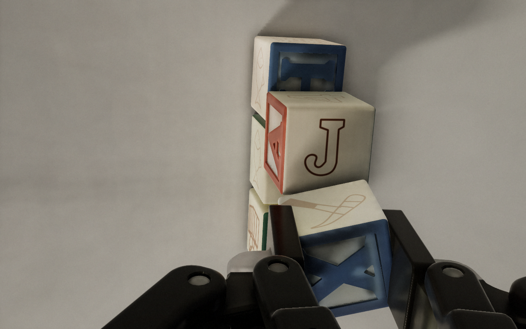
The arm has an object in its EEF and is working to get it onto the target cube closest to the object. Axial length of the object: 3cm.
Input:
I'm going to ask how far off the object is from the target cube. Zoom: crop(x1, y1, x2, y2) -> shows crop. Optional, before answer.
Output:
crop(210, 139, 400, 329)
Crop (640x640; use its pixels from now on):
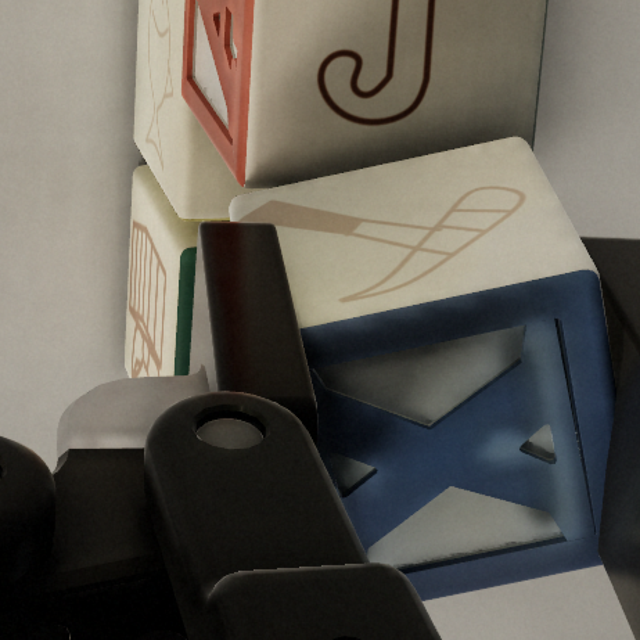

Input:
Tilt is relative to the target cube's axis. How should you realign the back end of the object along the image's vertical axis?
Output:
Tilt it up

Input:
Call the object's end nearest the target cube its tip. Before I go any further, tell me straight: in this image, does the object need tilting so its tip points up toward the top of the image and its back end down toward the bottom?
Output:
No

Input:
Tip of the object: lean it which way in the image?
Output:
Left

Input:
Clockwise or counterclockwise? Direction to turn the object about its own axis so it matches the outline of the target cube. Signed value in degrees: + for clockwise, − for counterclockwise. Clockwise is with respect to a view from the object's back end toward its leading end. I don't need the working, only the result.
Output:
15

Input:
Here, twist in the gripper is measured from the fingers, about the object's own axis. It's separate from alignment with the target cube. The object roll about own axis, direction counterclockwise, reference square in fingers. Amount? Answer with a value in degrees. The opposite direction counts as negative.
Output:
15

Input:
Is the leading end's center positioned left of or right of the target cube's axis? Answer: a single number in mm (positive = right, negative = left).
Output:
1

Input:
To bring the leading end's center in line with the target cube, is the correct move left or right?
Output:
left

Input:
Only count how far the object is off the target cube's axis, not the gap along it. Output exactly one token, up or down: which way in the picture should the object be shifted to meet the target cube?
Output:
up

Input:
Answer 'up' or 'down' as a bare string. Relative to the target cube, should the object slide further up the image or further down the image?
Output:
up

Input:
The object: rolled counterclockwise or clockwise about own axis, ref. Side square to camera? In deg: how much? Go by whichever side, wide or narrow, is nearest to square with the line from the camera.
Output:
clockwise, 6°
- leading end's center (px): (400, 292)
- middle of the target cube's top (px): (305, 159)
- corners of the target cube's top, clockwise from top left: (183, 97), (432, 91), (421, 217), (178, 227)
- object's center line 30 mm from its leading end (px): (453, 453)
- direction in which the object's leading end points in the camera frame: [-0.04, -0.35, 0.94]
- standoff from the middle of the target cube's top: 33 mm
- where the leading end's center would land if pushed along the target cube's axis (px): (311, 180)
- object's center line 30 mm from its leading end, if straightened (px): (512, 434)
